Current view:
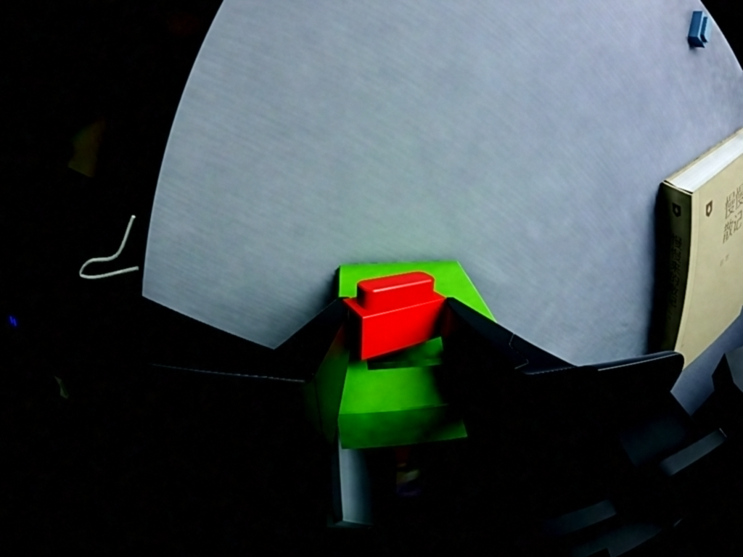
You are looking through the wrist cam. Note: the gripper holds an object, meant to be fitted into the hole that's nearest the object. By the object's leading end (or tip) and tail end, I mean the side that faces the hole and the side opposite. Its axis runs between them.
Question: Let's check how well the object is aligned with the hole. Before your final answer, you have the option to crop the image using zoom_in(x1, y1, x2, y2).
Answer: zoom_in(280, 210, 550, 480)
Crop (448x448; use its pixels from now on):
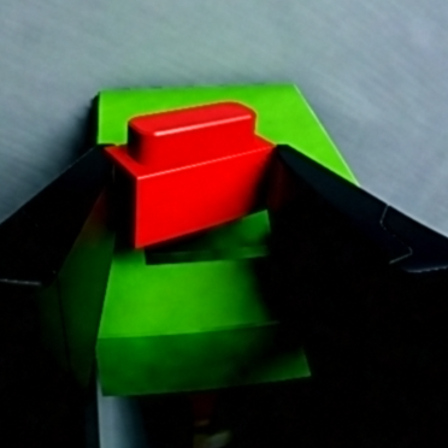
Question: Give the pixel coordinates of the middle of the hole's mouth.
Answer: [221, 233]
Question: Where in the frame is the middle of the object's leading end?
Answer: [188, 212]
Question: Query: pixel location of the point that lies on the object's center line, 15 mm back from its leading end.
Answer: [192, 147]
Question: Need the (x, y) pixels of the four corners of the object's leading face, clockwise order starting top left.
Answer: [103, 213], [229, 181], [269, 209], [135, 249]
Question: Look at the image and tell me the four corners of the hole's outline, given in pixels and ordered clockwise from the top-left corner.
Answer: [141, 213], [286, 204], [306, 252], [145, 265]
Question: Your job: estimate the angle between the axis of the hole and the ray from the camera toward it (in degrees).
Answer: 47
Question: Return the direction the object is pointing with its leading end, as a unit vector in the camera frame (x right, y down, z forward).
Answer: [-0.02, 0.94, 0.34]
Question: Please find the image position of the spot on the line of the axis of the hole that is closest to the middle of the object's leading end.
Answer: [223, 212]
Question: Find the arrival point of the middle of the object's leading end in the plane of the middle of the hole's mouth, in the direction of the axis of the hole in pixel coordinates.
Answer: [187, 233]
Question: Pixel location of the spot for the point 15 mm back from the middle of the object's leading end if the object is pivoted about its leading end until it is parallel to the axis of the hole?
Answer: [190, 153]
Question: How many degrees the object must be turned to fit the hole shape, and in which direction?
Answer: 24° clockwise
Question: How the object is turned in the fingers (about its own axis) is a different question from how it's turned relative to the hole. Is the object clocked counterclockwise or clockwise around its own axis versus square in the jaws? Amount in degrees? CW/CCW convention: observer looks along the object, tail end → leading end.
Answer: 28 deg counterclockwise
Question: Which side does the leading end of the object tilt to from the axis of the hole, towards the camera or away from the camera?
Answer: towards
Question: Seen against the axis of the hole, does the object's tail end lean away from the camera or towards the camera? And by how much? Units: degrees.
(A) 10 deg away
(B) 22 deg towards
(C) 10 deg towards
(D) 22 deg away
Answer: A
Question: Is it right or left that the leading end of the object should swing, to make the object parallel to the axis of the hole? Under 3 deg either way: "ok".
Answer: ok
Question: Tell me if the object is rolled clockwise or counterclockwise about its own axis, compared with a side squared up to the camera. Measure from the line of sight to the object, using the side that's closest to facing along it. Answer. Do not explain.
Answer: counterclockwise
